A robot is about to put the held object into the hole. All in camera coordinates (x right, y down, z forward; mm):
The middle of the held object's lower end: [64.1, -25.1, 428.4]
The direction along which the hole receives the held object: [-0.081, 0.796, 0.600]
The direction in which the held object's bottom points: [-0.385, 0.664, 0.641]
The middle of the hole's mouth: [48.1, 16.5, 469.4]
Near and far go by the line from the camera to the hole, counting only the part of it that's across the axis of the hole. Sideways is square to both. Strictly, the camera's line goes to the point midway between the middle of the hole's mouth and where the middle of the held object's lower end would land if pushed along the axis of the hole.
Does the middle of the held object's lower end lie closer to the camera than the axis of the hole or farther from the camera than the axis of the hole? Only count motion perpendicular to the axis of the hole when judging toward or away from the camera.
Closer

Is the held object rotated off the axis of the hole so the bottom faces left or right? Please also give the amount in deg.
Left, 19°

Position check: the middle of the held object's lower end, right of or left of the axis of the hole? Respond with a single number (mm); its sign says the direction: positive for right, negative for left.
13

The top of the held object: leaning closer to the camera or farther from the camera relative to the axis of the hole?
Closer
